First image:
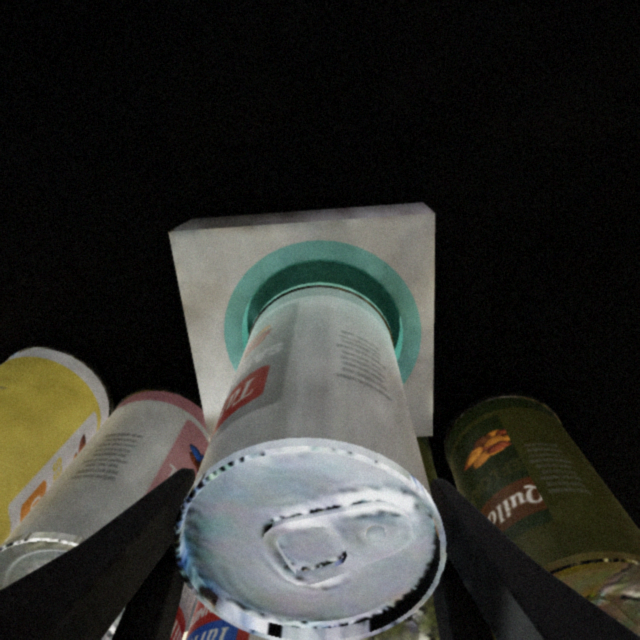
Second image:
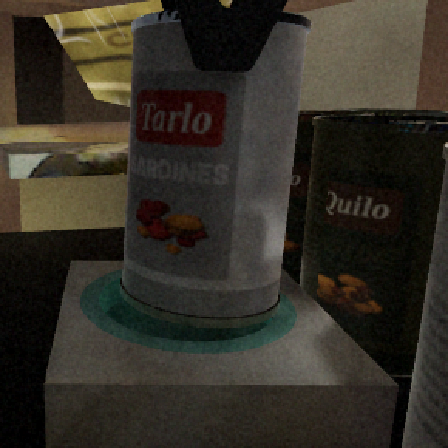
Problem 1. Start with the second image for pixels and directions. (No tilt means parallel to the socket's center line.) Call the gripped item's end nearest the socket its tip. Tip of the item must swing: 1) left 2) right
2
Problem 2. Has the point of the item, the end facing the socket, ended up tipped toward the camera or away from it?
Toward the camera
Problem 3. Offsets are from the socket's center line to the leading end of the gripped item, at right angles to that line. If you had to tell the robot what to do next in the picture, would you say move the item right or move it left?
I'd say move it left.
